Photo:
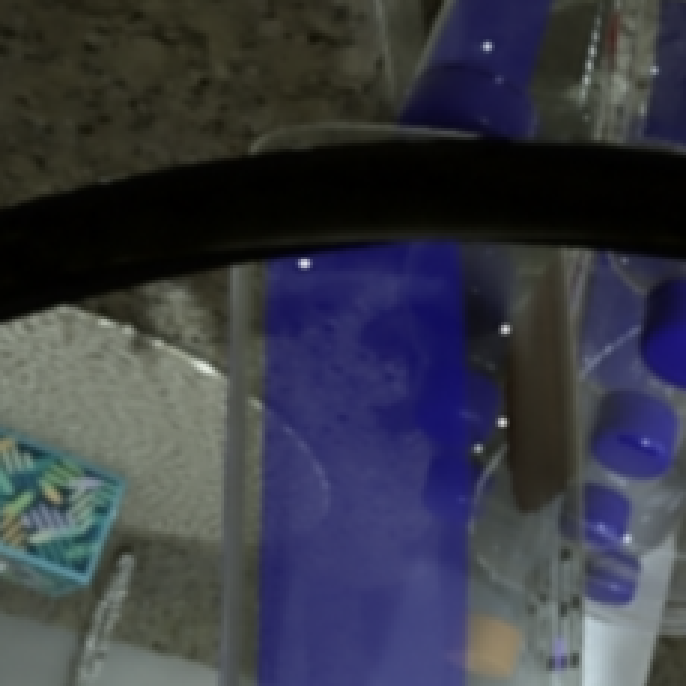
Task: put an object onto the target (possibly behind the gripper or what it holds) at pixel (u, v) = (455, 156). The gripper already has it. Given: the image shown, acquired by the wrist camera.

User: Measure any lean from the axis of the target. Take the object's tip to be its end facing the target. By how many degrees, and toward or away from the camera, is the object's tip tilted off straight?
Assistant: 6 degrees, toward the camera.
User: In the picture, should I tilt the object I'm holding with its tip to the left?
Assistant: No
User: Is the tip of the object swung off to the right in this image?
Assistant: No.
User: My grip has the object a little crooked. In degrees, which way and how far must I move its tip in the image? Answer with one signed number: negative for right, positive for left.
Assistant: -17°
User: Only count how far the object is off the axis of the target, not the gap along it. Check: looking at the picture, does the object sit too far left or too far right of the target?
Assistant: Too far left
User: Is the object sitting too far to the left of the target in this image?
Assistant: Yes
